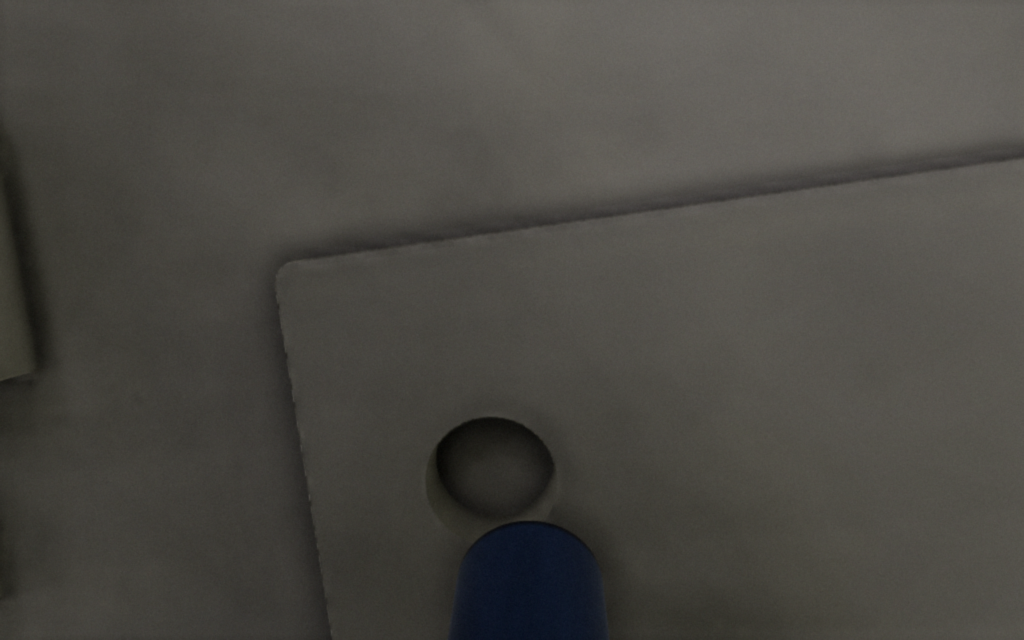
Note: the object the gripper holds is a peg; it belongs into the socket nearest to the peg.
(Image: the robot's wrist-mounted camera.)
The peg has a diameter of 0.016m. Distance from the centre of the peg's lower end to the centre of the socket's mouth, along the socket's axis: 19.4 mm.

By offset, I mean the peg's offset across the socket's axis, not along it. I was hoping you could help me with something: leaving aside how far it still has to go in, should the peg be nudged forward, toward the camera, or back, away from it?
forward

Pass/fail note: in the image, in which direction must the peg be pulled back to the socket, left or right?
Left

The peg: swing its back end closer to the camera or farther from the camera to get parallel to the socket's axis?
Closer

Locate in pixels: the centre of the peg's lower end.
[529, 584]

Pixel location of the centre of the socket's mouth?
[491, 481]

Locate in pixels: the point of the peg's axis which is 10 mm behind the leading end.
[528, 638]

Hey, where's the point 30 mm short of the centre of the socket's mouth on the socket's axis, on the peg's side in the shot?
[479, 558]

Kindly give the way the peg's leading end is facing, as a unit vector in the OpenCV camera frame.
[0.03, -0.28, 0.96]

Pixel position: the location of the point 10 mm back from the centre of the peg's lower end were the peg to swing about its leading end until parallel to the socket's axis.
[529, 620]

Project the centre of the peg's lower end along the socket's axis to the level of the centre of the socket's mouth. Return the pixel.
[529, 530]

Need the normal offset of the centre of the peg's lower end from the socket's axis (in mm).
8.1
